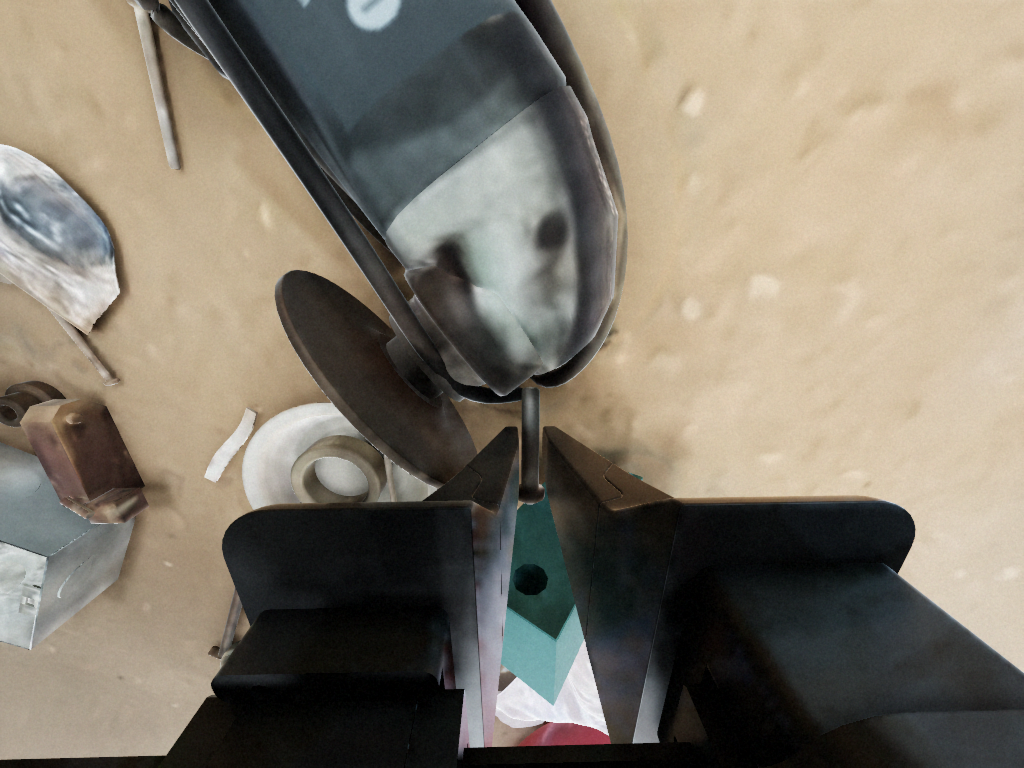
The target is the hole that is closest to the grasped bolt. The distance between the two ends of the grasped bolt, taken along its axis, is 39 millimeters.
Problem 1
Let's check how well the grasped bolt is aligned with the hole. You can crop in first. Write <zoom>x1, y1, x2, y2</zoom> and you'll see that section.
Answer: <zoom>400, 380, 640, 620</zoom>
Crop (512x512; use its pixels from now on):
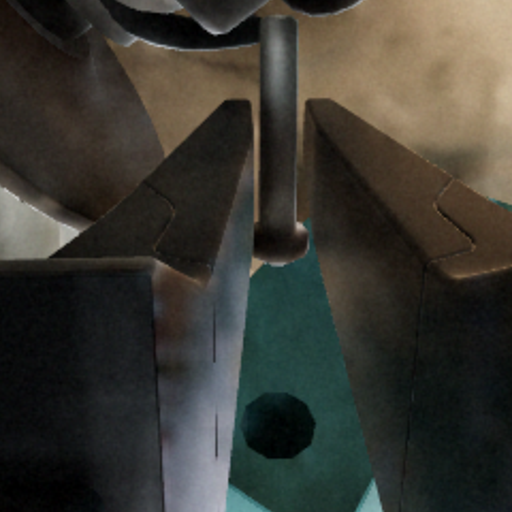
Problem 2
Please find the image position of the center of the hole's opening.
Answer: (277, 424)
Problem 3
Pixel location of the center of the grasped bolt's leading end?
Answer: (277, 256)
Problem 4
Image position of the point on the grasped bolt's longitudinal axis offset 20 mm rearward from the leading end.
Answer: (278, 136)
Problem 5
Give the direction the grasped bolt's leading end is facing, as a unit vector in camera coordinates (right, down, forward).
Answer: [0.00, 0.99, 0.14]
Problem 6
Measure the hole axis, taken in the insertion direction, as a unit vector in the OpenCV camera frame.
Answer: [0.01, 0.94, 0.34]
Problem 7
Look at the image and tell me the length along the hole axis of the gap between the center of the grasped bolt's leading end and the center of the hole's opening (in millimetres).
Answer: 32
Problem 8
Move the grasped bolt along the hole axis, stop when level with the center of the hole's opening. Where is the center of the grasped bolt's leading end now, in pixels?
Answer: (276, 404)
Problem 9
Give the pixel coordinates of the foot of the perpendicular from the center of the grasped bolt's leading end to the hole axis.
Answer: (278, 272)
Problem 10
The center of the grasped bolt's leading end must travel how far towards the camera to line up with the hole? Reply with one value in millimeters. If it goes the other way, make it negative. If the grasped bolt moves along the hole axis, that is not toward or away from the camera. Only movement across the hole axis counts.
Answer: +4
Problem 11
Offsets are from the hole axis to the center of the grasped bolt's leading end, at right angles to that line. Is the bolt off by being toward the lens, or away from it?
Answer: Away from the lens, 4 mm.
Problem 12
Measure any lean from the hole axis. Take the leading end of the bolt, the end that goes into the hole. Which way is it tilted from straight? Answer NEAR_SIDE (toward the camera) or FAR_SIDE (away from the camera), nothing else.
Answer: NEAR_SIDE
